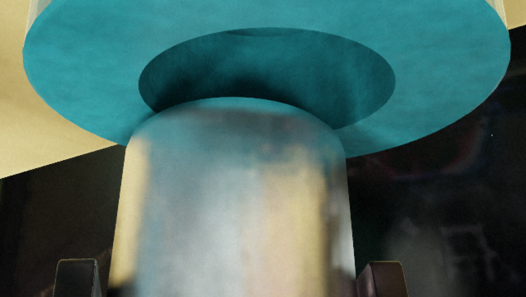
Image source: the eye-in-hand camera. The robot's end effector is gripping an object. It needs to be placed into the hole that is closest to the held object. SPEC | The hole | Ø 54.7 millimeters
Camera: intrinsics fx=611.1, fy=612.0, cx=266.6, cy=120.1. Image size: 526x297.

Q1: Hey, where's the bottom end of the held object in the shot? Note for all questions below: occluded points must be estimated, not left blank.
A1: (236, 141)
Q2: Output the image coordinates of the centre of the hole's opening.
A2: (267, 93)
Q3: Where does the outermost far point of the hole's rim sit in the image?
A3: (264, 139)
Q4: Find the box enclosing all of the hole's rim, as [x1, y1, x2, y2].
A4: [138, 27, 395, 139]
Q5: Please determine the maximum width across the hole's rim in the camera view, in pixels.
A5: 257
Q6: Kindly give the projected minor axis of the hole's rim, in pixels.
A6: 111
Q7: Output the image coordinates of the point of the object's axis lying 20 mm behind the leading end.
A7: (235, 218)
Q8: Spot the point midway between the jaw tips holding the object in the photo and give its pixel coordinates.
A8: (231, 263)
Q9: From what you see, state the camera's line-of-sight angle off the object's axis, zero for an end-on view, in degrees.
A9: 65
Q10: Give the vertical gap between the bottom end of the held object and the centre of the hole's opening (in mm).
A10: 2
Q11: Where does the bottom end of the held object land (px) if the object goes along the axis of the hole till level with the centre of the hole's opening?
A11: (236, 133)
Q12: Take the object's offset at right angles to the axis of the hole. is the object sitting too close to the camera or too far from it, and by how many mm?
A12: too far from the camera, 23 mm
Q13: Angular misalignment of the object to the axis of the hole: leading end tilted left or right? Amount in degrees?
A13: 1° right
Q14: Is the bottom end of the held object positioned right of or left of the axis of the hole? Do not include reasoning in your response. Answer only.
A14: left
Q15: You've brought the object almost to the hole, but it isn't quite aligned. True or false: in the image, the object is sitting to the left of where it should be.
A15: True
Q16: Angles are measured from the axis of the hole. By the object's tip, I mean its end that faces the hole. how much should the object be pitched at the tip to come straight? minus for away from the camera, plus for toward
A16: +5°
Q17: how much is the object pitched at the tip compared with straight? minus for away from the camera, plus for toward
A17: -5°
